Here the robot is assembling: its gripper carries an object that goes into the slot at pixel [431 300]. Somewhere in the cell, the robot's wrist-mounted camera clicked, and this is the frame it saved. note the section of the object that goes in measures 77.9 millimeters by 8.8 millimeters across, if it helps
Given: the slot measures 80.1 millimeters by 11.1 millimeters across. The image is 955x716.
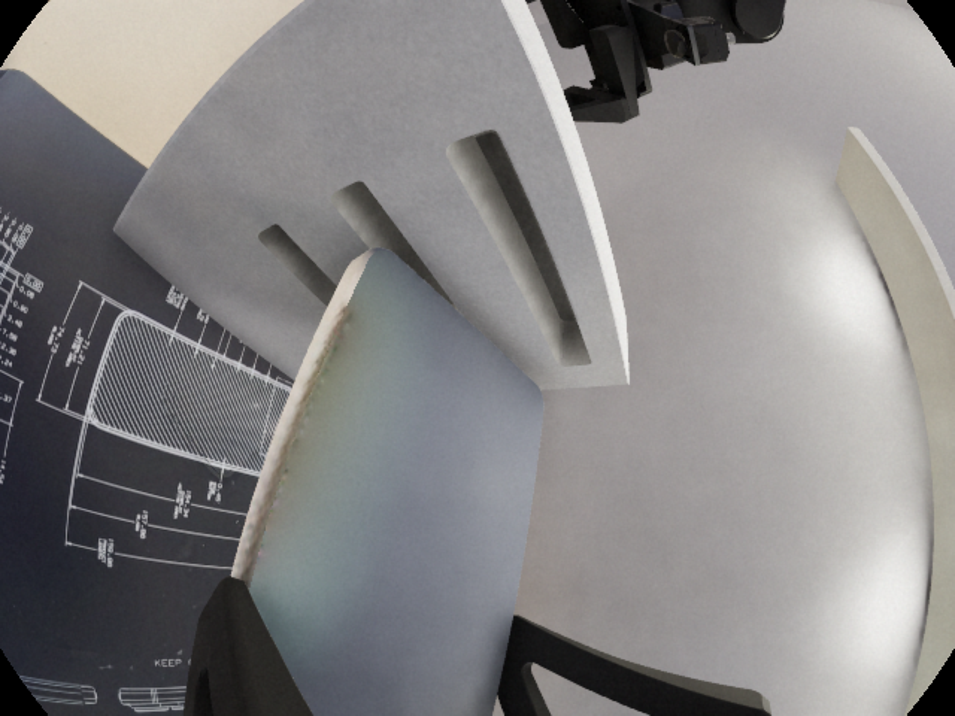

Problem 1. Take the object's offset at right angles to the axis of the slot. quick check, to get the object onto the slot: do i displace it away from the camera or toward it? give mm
toward the camera, 4.7 mm
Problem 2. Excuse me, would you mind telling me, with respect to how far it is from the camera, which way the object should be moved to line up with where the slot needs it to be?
Nearer the camera
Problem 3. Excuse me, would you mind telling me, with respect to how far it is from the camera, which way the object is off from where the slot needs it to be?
Too far from the camera
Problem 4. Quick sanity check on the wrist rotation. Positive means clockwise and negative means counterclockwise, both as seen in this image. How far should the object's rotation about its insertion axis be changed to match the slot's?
12°
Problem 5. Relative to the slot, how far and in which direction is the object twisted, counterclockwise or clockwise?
It's twisted 12° counterclockwise.
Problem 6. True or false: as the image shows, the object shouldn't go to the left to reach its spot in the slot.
False
